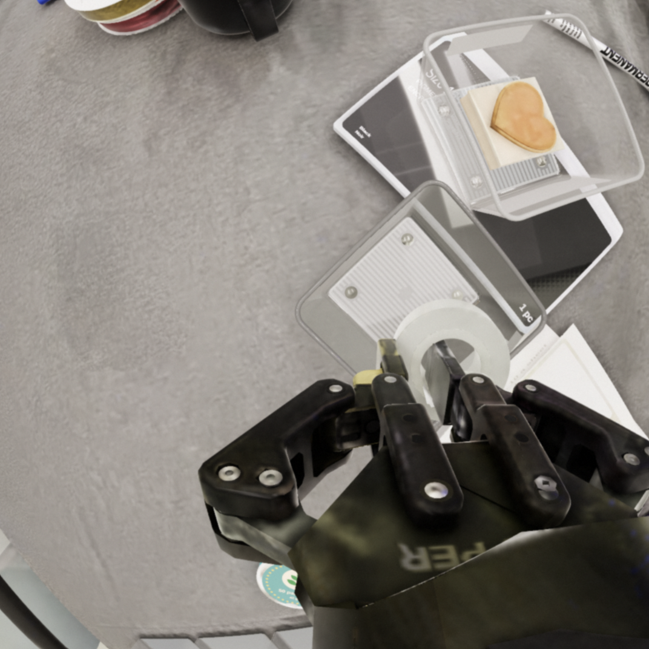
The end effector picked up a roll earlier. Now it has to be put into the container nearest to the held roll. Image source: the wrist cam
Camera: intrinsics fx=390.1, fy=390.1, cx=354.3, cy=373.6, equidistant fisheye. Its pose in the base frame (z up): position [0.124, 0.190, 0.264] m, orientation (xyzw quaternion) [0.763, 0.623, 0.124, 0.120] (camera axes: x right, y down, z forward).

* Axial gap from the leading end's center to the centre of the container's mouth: 10.5 mm

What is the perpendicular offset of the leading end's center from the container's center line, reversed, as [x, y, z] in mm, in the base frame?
[-18.0, -3.4, 0.0]
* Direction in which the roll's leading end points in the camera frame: [0.13, -0.38, 0.91]

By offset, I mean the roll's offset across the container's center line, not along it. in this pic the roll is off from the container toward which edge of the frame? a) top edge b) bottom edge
b

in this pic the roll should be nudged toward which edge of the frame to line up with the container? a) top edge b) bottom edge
a
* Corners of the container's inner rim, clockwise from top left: (292, 313), (435, 177), (549, 319), (420, 436)

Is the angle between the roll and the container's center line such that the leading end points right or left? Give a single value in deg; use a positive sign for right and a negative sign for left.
10

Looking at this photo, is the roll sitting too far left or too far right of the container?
It's sitting too far right.

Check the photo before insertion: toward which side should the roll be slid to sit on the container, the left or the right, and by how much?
The left, 6.8 mm
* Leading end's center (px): (447, 353)

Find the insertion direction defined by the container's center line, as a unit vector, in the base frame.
[0.00, 0.00, -1.00]

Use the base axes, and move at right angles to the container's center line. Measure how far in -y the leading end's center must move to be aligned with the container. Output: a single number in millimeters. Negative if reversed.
3.4
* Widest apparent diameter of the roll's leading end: 110 px
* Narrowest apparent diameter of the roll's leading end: 104 px
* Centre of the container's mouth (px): (430, 314)
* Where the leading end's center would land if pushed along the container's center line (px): (441, 347)

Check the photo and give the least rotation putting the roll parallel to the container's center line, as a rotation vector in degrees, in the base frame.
[-10, -1, 0]
